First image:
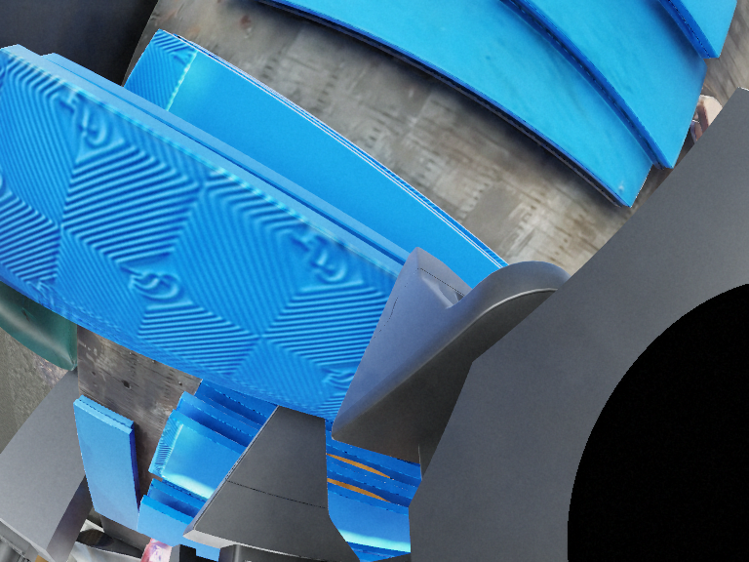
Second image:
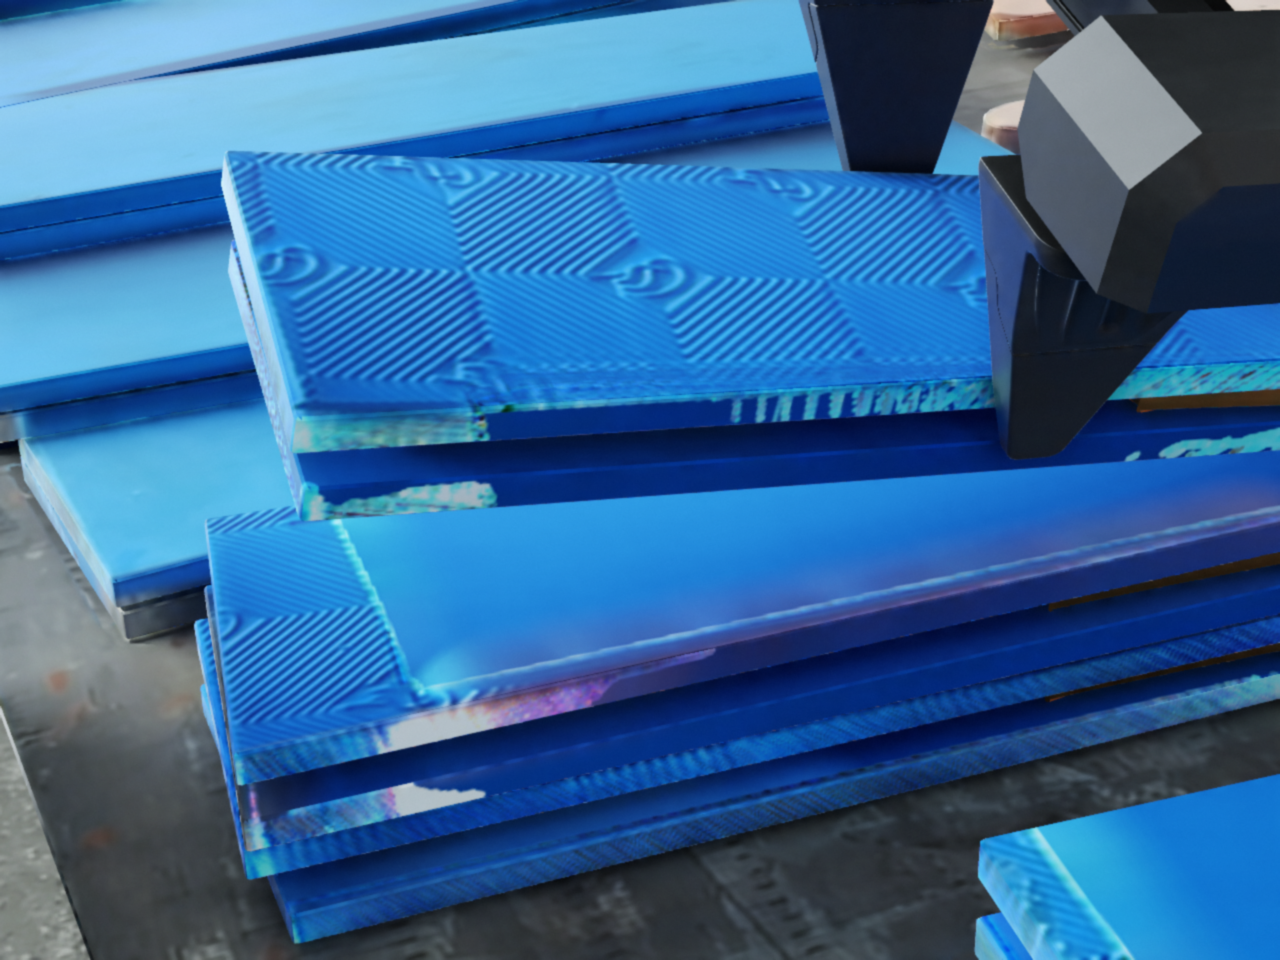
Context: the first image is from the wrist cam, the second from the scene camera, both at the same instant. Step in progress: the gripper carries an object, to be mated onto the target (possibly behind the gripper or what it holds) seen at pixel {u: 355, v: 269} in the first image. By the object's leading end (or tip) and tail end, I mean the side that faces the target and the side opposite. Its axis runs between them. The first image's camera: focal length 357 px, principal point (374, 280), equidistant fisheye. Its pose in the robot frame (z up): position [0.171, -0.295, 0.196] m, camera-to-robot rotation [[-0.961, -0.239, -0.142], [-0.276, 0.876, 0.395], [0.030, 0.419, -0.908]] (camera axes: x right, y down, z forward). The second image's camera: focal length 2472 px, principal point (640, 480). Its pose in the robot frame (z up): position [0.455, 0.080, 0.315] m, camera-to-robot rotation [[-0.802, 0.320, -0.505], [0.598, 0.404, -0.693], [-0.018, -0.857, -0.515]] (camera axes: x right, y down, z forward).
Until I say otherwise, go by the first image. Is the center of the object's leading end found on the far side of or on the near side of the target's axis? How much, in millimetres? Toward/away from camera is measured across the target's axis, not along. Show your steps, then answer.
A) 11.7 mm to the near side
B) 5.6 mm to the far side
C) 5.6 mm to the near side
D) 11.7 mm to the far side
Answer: The first image: leading end at (369, 330), target at (355, 269)
The second image: leading end at (986, 378), target at (913, 512)
Let g be the gap along the axis, d the offset away from the first image's camera, and s the offset to the right in the first image
s ≈ 5.9 mm
In the first image it looks 23.2 mm out along the axis: 0.39 g + 0.92 d - 0.04 s = 23.2
In the second image it looks 27.0 mm out along the axis: 0.85 g - 0.28 d + 0.45 s = 27.0
Solving: g = 32.5 mm, d = 11.7 mm
Answer: D
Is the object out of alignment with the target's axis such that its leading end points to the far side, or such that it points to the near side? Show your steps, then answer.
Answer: If it were straight, the object would be seen about 33° from end-on
It's seen about 46° from end-on
Its tail end leans 46 - 33 = 13° to the far side, so its leading end points to the near side
Answer: near side
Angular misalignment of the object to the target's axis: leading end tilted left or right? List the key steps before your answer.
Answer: Leading end at (369, 330)
10 mm back along its center line: (371, 350)
If it were straight, that would be at (369, 345)
The difference has a component of 1.4 px right
At about 2.78 px/mm, that's 1.4 / 2.78 = 0.5 mm
Its tail end leans asin(0.5 / 10) = 3° that way, so its leading end points left
Answer: left
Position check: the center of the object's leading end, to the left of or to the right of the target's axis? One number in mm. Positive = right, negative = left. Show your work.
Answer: Leading end at (369, 330), target at (355, 269)
Gap along the axis ≈ 32.5 mm
Pushed straight on, it lands at (368, 292)
Its miss has a component of 13.0 px right
Scale that way ≈ 2.2 px/mm
Offset = 13.0 / 2.2 = 5.9 mm
Answer: 5.9
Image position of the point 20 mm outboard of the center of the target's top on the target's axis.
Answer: (354, 288)
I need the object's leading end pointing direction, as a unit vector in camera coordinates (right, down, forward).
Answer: [-0.08, -0.61, 0.79]
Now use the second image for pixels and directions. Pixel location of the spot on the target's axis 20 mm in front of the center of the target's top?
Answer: (917, 427)
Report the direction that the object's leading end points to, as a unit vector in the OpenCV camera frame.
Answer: [-0.19, 0.79, 0.59]
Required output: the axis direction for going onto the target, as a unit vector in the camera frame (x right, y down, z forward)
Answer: [0.02, 0.86, 0.52]
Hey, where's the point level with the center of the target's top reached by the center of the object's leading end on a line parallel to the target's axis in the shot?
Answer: (977, 518)
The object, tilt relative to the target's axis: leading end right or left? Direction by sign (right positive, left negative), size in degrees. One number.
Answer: -13
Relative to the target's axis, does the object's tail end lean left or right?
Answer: right
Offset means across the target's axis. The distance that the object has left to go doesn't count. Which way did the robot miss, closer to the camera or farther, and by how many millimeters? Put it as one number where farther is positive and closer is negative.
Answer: -1.0 mm
